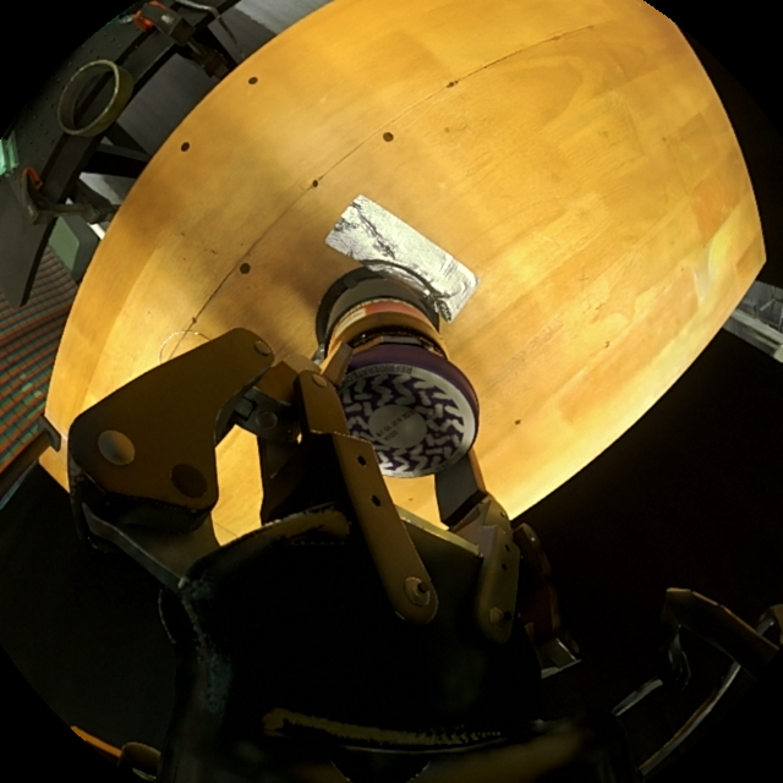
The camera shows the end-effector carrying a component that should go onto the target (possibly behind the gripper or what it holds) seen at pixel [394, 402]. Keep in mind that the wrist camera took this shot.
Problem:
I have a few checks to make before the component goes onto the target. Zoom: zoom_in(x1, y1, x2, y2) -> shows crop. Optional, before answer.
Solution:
zoom_in(300, 280, 550, 530)
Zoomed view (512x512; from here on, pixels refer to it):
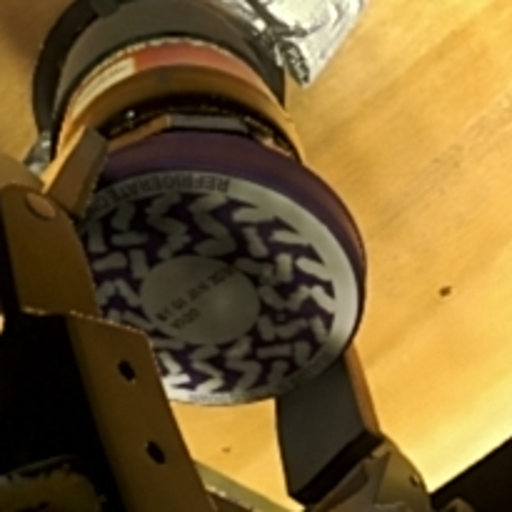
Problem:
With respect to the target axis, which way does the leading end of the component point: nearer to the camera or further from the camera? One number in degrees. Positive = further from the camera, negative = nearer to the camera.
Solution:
-8
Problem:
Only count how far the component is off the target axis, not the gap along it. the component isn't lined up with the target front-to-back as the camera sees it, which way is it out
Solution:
forward, toward the camera
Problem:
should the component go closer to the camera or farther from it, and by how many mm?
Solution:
farther from the camera, 2.3 mm
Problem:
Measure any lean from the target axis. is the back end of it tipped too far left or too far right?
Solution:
left
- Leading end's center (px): (204, 273)
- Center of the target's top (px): (193, 250)
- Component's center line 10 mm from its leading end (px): (198, 307)
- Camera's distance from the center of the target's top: 15.0 cm
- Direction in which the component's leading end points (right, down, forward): [0.14, -0.60, 0.79]
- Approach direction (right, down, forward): [-0.09, -0.45, 0.89]
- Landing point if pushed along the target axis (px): (196, 240)
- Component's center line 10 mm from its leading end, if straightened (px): (210, 300)
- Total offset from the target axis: 2.5 mm
